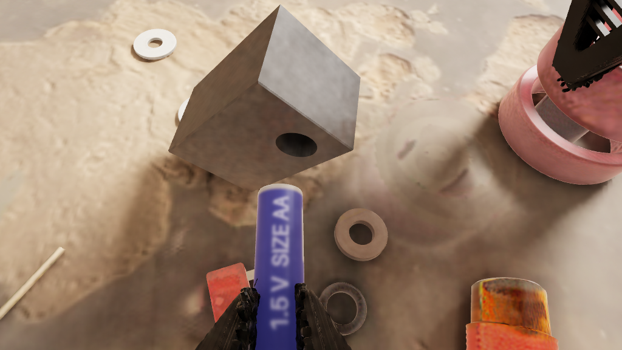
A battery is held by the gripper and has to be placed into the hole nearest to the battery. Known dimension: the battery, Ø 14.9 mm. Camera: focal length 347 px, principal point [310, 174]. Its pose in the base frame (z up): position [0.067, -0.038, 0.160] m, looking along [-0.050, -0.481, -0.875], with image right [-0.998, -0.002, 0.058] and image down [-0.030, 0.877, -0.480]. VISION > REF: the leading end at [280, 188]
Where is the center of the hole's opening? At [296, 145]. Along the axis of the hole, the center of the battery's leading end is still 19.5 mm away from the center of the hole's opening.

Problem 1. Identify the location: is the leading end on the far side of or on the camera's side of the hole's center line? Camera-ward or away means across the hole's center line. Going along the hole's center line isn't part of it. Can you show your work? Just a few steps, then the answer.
Leading end at [280, 188], hole at [296, 145]
Gap along the axis ≈ 19.5 mm
Pushed straight in, it lands at [290, 141]
Its miss has a component of 2.6 px towards the camera
Scale that way ≈ 1.5 px/mm
Offset = 2.6 / 1.5 = 1.7 mm
Answer: Camera's side

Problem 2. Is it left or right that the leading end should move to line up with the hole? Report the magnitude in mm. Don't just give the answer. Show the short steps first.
Leading end at [280, 188], hole at [296, 145]
Gap along the axis ≈ 19.5 mm
Pushed straight in, it lands at [290, 141]
Its miss has a component of 6.7 px left
Scale that way ≈ 2.72 px/mm
Offset = 6.7 / 2.72 = 2.5 mm
Answer: Right, 2.5 mm

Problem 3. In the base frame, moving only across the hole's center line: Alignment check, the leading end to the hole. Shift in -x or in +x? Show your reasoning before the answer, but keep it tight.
Move right ≈ 2.5 mm, along [-0.99, 0.14, -0.10]
Move away from the camera ≈ 1.7 mm, along [0.10, -0.01, -1.00]
x: 2.5 × -0.99 + 1.7 × 0.1 = -2.3 mm
Answer: -x

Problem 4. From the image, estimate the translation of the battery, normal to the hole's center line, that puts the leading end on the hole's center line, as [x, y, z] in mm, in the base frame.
[-2.3, 0.3, -2.0]

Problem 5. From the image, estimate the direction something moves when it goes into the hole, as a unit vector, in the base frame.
[-0.14, -0.99, 0.00]

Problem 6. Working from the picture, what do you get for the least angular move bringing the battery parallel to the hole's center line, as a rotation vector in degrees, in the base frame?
[1, 0, -10]

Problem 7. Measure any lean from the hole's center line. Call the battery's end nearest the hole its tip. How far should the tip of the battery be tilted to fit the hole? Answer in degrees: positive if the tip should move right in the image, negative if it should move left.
+10°

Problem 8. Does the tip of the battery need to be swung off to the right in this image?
Yes.

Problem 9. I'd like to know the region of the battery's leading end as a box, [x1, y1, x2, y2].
[260, 179, 300, 196]

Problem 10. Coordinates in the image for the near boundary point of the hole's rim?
[298, 133]

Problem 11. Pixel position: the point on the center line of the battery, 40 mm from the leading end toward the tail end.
[278, 315]

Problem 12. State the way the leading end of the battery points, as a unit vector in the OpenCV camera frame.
[-0.03, -0.88, 0.47]

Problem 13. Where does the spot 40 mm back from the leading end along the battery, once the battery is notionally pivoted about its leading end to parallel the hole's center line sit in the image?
[254, 313]
